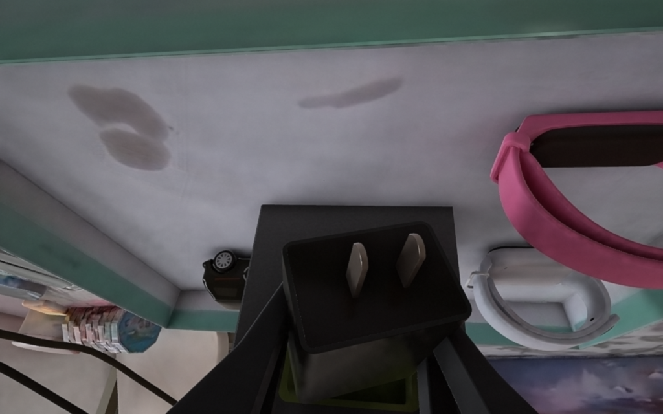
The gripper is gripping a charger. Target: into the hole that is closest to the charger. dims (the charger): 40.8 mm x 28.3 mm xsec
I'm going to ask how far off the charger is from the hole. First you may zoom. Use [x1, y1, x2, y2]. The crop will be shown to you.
[190, 144, 460, 414]
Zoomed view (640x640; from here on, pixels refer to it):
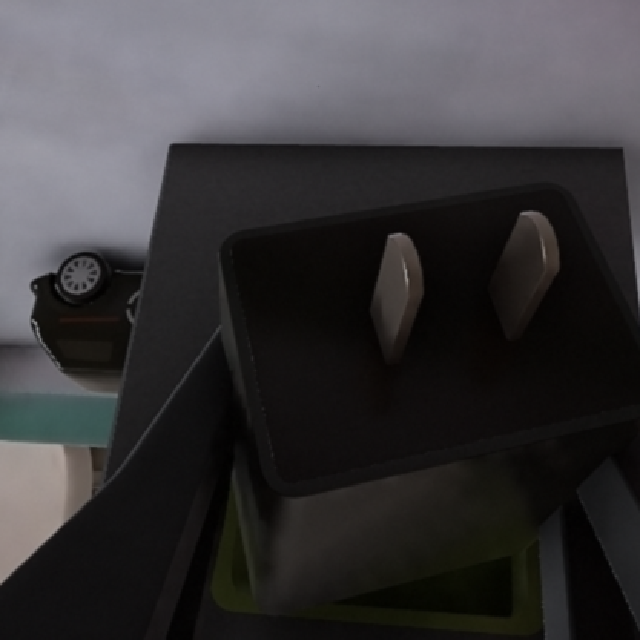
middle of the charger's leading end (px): [375, 481]
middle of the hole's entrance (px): [380, 493]
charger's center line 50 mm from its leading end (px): [435, 324]
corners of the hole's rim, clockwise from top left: [254, 385], [521, 399], [528, 619], [228, 595]
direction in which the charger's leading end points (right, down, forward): [-0.09, 0.62, 0.78]
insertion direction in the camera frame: [0.10, 0.52, 0.85]
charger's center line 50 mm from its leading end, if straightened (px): [343, 384]
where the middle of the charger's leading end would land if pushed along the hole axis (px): [378, 490]
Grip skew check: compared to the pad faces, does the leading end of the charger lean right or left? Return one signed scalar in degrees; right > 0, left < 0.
0
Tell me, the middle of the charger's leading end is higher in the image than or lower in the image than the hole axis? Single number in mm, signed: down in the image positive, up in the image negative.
-0.4
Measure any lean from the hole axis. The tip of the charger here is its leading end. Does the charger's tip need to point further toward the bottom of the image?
No
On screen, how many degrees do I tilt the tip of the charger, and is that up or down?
7°, up
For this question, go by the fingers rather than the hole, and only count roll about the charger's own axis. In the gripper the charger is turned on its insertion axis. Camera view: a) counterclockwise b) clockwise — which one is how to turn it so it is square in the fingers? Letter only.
b
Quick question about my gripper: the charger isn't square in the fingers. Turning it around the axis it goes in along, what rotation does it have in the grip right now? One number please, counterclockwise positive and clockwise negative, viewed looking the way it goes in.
19°
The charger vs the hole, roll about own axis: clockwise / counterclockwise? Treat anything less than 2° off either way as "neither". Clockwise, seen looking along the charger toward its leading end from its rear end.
counterclockwise
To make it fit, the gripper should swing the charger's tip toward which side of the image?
Right
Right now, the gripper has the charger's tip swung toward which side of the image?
Left
